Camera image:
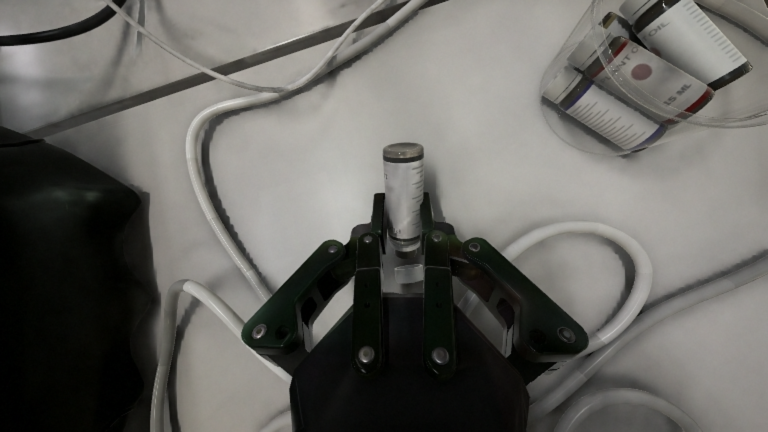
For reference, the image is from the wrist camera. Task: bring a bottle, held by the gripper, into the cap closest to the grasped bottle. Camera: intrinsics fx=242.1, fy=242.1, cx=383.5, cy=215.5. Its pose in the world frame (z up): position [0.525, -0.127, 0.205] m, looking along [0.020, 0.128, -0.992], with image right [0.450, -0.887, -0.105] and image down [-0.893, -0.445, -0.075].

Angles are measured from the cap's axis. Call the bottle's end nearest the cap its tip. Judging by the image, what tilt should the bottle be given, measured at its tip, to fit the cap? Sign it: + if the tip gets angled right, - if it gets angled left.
6°
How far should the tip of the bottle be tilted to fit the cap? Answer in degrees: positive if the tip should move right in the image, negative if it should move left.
+6°
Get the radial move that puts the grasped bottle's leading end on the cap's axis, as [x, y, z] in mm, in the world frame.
[0.2, -0.2, -9.3]
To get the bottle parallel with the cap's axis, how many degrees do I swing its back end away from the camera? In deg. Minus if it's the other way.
+34
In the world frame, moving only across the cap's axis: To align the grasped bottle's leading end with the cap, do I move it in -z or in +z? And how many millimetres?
Unclear from this view: probably between 29.0 mm -z and 6.0 mm -z. A closer look or another angle would help.
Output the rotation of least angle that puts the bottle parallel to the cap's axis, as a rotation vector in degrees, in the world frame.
[-20, 28, 7]
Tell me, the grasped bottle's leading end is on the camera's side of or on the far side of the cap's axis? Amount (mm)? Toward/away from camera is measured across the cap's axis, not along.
Hard to tell from this view: somewhere between 16.0 mm to the camera's side and 7.0 mm to the far side. A closer look or another angle would help.
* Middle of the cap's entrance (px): x=408, y=267
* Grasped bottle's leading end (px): x=405, y=252
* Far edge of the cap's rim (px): x=408, y=265
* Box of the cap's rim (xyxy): [396, 264, 419, 269]
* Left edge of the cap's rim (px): x=396, y=268
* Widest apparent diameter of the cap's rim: 23 px
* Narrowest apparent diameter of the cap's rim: 3 px
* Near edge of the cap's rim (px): x=408, y=268
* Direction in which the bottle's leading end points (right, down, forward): [0.06, 0.87, 0.49]
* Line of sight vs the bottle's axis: 52 deg
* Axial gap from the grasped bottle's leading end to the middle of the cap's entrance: 12.1 mm
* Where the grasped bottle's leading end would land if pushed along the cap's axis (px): x=407, y=268
